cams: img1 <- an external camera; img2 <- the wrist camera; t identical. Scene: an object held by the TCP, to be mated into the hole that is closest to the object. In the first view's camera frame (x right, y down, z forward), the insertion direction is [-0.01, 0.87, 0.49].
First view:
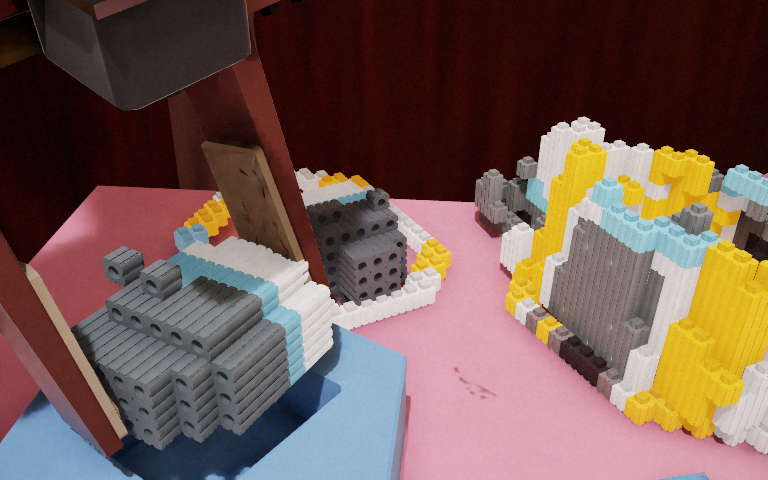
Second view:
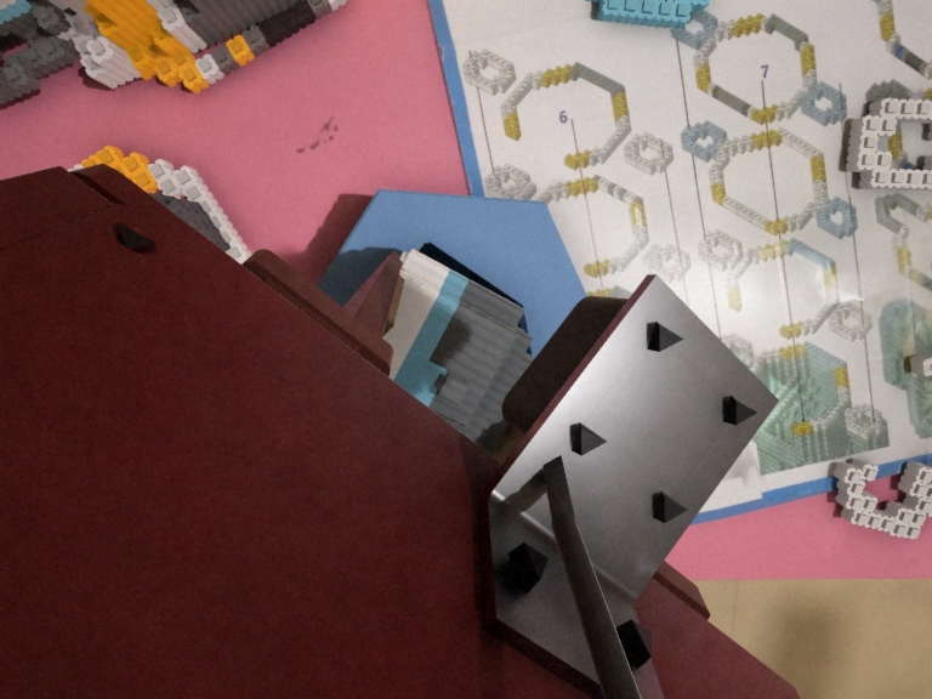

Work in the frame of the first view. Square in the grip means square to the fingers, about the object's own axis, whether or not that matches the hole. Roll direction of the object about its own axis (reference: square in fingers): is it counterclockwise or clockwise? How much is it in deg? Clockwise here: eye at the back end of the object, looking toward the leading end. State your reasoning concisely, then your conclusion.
Across its leading end, its midline runs from (132, 436) to (271, 320)
Square in the fingers, that would run from (116, 425) to (286, 327)
So it's rolled about 13° counterclockwise
Answer: 13 degrees counterclockwise

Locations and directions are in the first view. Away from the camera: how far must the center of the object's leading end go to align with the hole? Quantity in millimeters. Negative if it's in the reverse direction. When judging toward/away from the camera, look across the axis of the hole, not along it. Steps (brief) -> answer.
Leading end at (208, 372), hole at (212, 407)
Gap along the axis ≈ 8.8 mm
Pushed straight in, it lands at (212, 402)
Its miss has a component of 5.3 px farther from the camera
Scale that way ≈ 2.8 px/mm
Offset = 5.3 / 2.8 = 1.9 mm
Answer: -1.9

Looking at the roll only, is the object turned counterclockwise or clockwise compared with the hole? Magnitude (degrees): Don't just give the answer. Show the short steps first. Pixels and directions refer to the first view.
Across its leading end, its midline runs from (132, 436) to (271, 320)
Matched to the hole, that would run from (124, 432) to (278, 323)
So it's rolled about 6° counterclockwise
Answer: 6 degrees counterclockwise

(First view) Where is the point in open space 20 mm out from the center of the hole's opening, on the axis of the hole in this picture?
(203, 338)

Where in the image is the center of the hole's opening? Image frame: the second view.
(453, 338)

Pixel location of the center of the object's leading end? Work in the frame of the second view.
(447, 344)

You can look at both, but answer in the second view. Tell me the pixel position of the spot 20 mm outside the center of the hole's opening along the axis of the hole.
(454, 348)

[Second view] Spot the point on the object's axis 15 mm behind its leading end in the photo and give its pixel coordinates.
(449, 354)

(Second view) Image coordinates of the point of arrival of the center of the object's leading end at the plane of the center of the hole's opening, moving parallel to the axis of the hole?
(447, 339)
